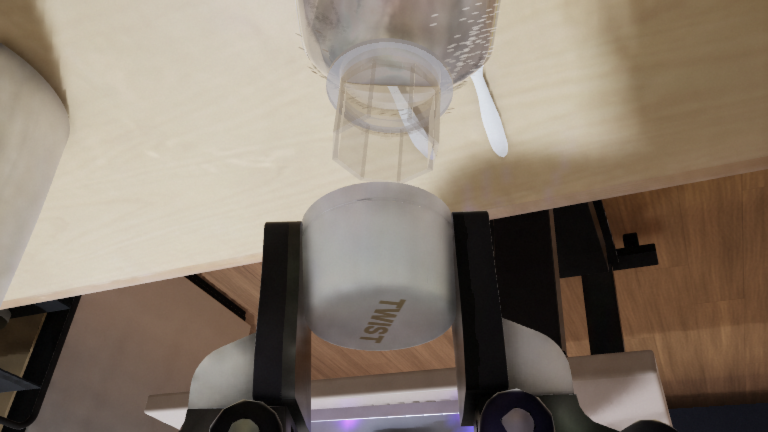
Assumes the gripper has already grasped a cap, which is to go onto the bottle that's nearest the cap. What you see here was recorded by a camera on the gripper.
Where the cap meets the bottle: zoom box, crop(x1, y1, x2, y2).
crop(210, 10, 600, 400)
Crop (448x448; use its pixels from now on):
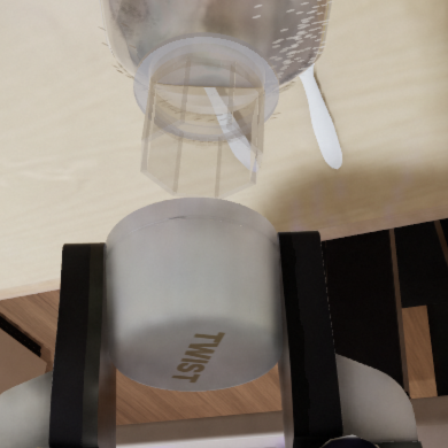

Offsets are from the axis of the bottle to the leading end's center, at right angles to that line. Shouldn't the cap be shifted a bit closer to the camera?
No

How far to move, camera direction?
5 mm away from the camera.
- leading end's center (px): (192, 250)
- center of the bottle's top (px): (200, 162)
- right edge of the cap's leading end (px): (278, 251)
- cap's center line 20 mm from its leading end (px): (195, 348)
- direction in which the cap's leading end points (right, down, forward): [-0.03, -0.82, 0.58]
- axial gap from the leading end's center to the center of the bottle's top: 2.5 cm
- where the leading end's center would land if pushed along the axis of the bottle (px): (201, 146)
